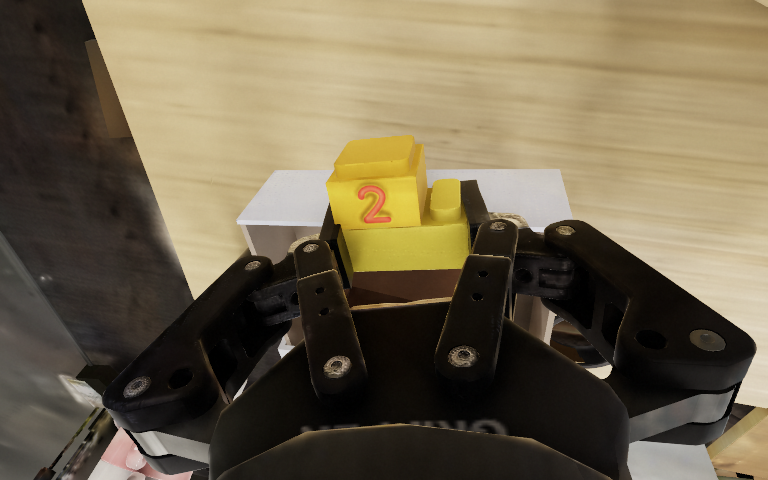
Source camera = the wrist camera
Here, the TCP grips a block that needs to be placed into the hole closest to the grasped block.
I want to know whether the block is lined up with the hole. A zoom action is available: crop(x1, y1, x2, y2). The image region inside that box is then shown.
crop(210, 70, 550, 410)
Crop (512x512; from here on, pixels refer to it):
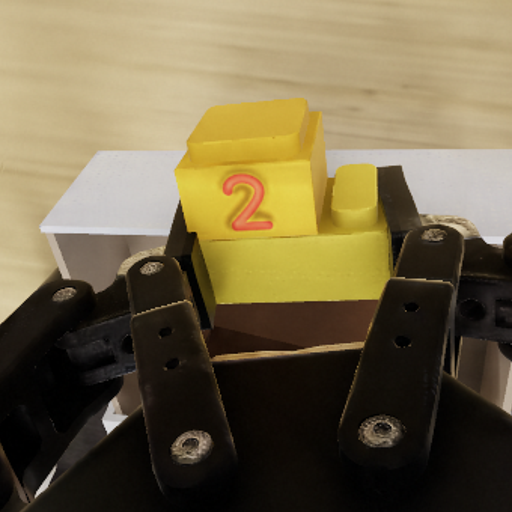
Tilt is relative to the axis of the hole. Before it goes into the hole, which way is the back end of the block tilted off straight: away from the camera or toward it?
The back end is tilted 6° away from the camera.
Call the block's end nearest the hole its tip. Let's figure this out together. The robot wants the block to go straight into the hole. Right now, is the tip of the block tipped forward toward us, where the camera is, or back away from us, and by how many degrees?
Forward toward us, 6 degrees.
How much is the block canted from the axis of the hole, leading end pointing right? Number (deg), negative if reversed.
18
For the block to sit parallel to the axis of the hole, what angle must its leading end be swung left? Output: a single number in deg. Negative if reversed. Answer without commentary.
18
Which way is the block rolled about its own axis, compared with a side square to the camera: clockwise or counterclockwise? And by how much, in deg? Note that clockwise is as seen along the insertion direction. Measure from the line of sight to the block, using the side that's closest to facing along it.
clockwise, 10°
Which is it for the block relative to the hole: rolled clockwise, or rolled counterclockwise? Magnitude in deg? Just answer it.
counterclockwise, 1°
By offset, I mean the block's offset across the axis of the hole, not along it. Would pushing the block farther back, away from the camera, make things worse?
Yes
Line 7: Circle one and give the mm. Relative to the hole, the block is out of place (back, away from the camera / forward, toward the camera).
Back, away from the camera, 5 mm
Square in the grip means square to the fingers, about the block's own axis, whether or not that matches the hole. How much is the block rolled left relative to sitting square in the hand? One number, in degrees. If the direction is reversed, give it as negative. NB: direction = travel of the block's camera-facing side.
7
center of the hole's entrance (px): (275, 381)
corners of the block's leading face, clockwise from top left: (228, 242), (389, 234), (391, 299), (204, 304)
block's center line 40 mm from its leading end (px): (283, 128)
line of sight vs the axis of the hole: 39°
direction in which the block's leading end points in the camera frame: [0.14, 0.85, 0.51]
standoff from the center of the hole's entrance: 43 mm
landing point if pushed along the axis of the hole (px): (275, 369)
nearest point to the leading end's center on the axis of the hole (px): (302, 280)
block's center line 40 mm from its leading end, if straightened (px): (334, 140)
